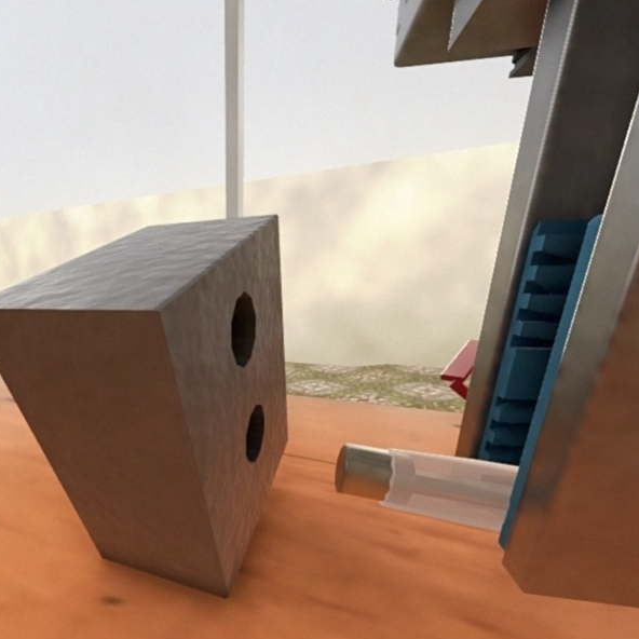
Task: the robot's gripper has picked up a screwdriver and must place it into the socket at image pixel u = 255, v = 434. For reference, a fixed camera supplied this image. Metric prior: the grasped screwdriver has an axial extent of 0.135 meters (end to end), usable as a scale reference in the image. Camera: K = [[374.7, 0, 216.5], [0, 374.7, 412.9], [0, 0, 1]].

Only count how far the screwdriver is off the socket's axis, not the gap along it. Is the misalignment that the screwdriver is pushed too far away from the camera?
No
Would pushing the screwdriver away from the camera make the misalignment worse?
No
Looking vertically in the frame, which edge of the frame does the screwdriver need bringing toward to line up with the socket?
The top edge
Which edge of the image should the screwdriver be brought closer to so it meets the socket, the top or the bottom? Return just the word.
top
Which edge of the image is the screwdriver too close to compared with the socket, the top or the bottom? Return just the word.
bottom
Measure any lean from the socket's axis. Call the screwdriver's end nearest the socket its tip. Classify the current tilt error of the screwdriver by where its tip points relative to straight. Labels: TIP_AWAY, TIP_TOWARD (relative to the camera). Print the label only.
TIP_TOWARD
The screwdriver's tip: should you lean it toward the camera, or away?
away
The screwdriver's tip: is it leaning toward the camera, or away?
toward
